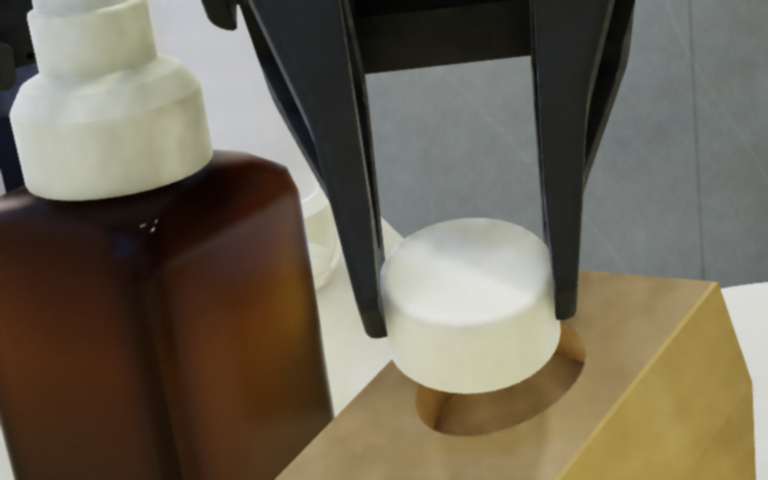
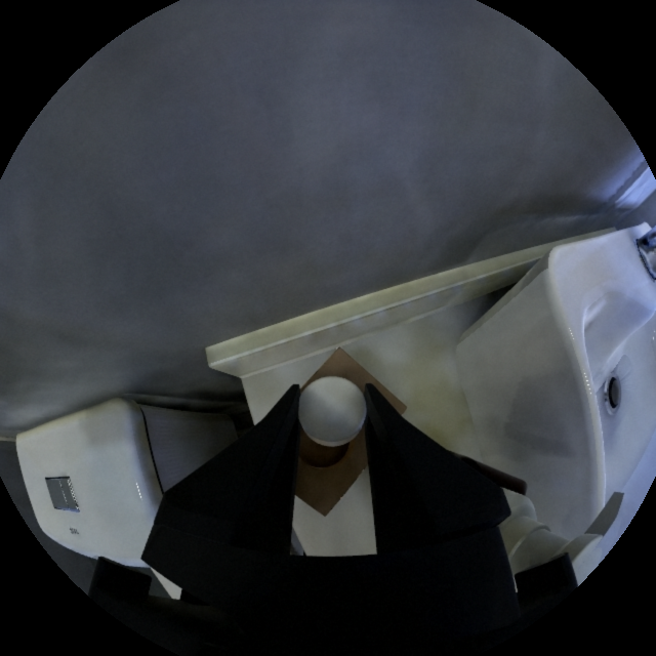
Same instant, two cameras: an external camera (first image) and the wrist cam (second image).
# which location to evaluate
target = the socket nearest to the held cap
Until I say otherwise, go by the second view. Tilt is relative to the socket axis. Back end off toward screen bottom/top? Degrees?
Toward screen top, 9.0°
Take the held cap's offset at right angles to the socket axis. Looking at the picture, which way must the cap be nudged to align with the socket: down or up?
Down
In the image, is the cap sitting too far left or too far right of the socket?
Left
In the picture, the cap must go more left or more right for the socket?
More right
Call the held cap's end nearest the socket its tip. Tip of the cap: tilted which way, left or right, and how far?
15.4° to the right
